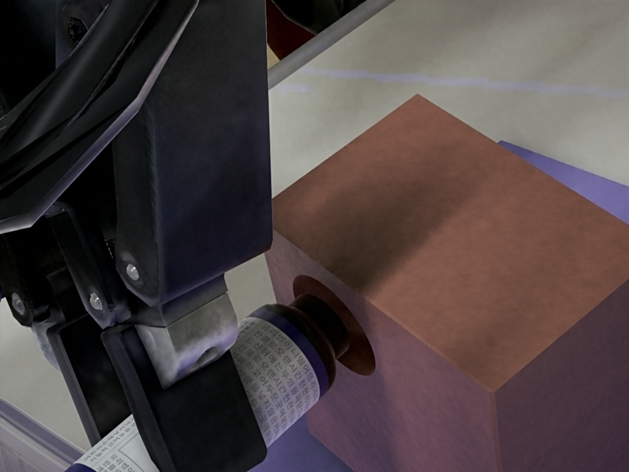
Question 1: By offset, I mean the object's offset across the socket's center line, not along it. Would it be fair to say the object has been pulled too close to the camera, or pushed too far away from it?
pulled
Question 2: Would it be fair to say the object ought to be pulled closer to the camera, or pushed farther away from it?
pushed
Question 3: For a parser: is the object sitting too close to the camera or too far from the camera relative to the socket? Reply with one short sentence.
It is too close to the camera.
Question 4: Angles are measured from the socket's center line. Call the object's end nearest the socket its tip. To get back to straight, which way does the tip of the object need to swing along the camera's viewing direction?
Toward the camera
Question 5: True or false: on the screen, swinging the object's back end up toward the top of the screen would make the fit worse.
False
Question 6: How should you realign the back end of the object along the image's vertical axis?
Tilt it up
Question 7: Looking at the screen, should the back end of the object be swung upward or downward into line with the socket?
upward
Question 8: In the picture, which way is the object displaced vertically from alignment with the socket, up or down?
Up
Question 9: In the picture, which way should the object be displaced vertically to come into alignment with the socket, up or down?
Down
